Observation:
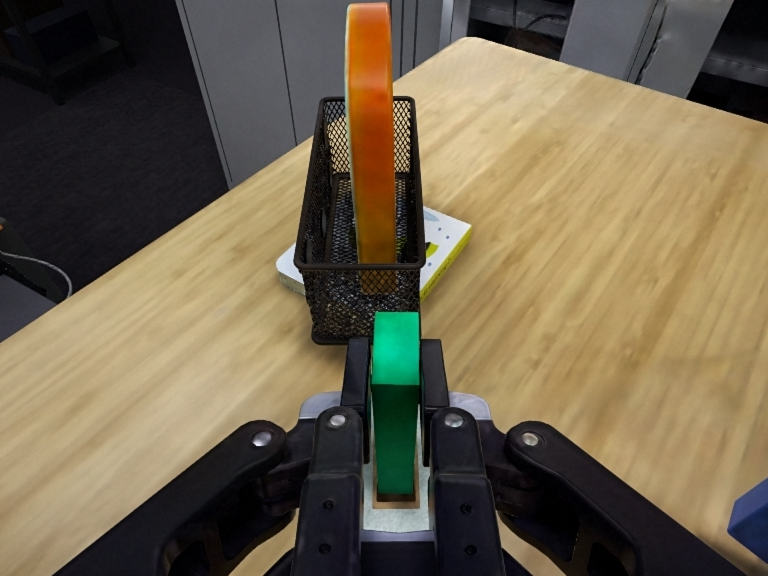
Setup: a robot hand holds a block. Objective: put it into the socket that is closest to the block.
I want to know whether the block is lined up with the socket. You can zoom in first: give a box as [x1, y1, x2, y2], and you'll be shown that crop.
[260, 316, 520, 576]
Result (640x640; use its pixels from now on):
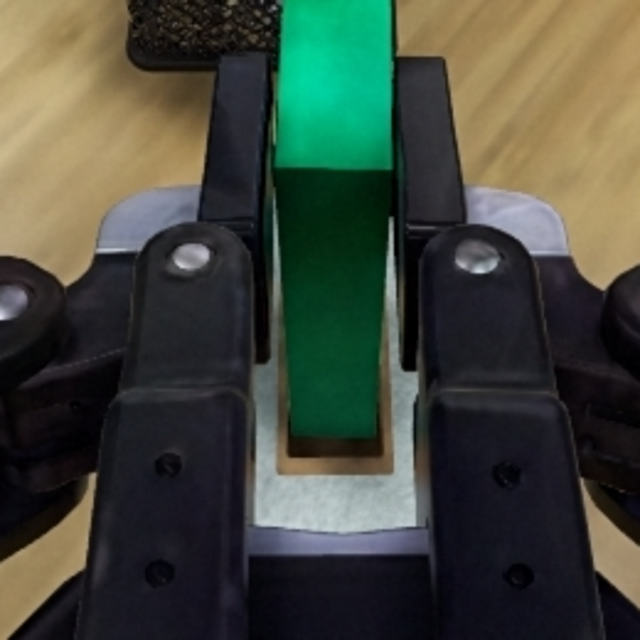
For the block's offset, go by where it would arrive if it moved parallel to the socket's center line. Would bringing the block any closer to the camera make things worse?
No
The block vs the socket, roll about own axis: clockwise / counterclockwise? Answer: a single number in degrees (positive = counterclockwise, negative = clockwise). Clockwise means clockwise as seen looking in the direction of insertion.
-2
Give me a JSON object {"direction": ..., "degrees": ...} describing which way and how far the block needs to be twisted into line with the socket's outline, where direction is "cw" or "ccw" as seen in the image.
{"direction": "ccw", "degrees": 2}
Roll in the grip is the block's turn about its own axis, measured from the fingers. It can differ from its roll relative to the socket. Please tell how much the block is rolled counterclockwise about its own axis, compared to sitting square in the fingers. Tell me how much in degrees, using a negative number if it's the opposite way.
-1
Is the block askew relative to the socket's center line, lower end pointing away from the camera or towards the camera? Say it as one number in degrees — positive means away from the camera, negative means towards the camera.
-1
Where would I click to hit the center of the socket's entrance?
(333, 370)
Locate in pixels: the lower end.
(334, 359)
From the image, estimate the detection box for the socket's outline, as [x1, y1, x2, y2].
[286, 290, 384, 457]
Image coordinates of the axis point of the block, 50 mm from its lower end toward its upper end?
(335, 222)
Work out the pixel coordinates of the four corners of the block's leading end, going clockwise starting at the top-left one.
(296, 285), (374, 287), (375, 439), (290, 437)
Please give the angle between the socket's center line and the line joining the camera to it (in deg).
22 degrees
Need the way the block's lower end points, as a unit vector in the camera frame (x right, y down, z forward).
[0.01, 0.67, 0.74]
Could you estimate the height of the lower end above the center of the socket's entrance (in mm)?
0.9 mm
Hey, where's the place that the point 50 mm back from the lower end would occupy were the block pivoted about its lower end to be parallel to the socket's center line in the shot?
(335, 229)
